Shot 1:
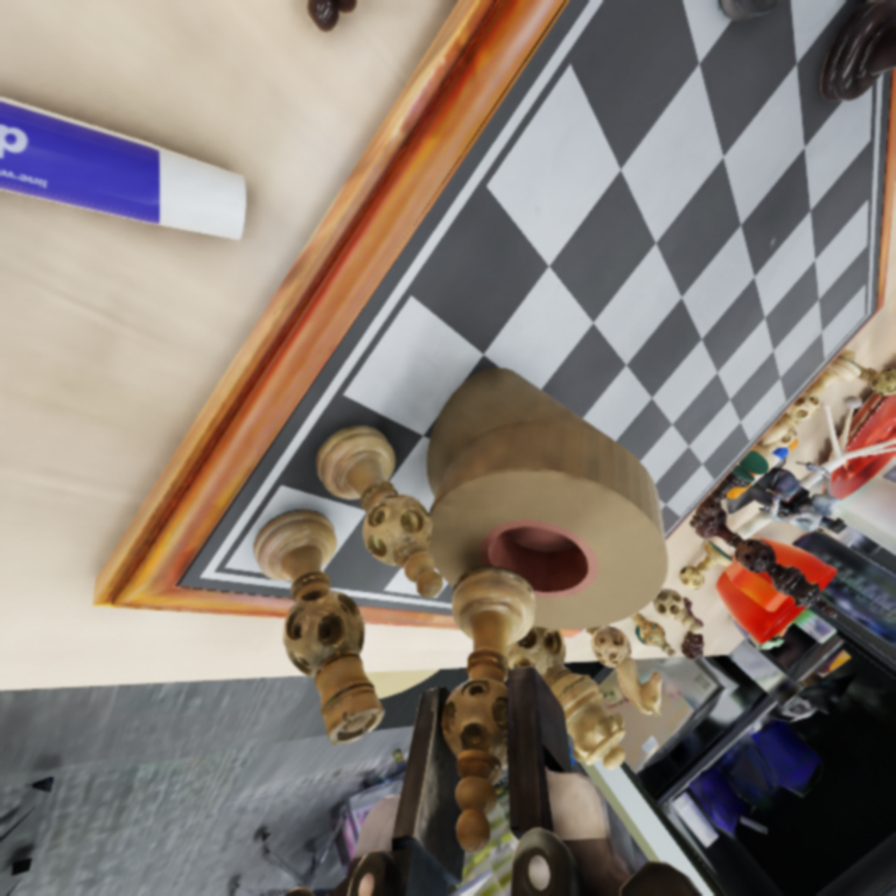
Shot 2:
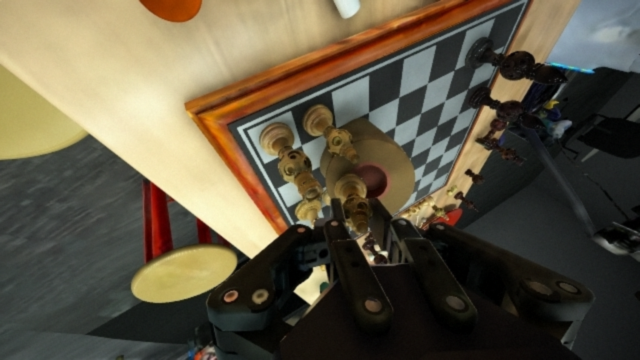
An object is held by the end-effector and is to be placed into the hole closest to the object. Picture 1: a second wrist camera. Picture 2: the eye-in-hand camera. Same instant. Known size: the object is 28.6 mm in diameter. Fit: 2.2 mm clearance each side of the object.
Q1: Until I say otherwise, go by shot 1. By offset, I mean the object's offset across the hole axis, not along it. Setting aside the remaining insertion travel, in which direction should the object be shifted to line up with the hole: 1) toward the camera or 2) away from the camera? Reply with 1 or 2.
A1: 1

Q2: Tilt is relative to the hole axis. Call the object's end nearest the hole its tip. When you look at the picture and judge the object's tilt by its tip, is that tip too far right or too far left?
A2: The tip is too far left.

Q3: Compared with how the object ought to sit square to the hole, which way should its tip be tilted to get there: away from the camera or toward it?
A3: Toward it

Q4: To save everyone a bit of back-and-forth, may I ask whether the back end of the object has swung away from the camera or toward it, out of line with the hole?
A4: Toward

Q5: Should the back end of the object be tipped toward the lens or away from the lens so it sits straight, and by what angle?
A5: Away from the lens, 8°

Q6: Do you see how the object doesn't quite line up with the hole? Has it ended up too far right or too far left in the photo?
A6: It's ended up too far left.

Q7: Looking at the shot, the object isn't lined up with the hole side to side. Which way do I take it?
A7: Right
